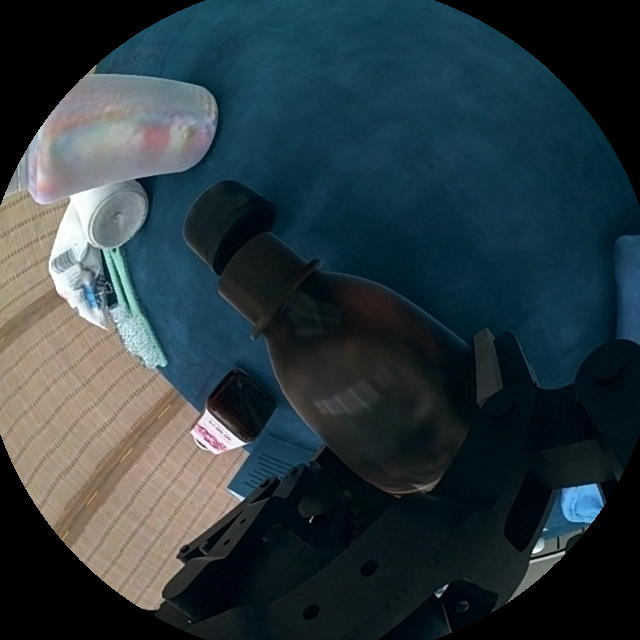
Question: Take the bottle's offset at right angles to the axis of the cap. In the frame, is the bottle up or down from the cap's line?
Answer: It's down from the line in the frame.
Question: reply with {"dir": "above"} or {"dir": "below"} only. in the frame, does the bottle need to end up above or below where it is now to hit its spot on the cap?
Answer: {"dir": "above"}
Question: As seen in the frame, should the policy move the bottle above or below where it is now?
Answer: Above
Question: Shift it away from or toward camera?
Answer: Away
